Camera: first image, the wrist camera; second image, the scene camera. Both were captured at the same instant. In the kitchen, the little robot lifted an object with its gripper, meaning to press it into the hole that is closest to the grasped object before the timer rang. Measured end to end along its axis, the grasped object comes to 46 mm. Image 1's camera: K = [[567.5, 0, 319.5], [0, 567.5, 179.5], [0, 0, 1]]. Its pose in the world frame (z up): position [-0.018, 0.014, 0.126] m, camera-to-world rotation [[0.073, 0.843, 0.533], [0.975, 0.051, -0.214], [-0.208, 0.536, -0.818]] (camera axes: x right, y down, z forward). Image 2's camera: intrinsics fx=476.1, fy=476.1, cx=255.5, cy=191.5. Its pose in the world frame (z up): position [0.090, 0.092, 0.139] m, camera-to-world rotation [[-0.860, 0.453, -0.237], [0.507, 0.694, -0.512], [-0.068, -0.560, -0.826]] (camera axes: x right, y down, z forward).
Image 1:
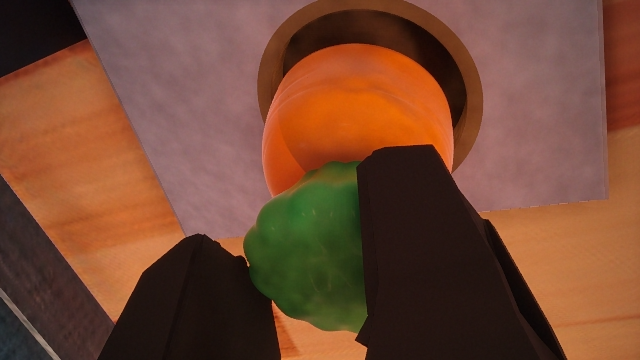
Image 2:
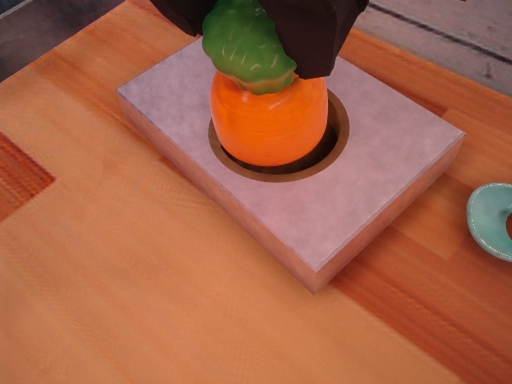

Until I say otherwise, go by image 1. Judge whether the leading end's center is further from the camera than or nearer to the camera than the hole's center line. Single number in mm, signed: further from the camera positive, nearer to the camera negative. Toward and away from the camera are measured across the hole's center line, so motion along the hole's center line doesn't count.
+2

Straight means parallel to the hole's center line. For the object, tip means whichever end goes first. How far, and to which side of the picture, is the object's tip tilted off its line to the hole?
5.3° to the left

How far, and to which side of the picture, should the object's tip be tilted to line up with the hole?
5.3° to the right

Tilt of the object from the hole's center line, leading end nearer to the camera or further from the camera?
Nearer

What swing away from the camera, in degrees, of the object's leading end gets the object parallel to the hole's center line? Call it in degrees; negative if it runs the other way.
+3.5
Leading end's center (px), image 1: (359, 125)
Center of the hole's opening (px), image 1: (363, 108)
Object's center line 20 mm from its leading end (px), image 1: (350, 184)
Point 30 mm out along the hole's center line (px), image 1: (338, 185)
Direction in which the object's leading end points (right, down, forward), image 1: [0.13, -0.61, 0.78]
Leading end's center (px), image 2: (270, 119)
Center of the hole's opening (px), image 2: (277, 124)
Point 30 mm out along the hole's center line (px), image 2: (274, 53)
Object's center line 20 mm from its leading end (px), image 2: (265, 78)
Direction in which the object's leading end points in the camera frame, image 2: [0.11, 0.47, 0.88]
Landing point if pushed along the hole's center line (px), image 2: (271, 126)
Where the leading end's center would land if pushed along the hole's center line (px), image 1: (361, 118)
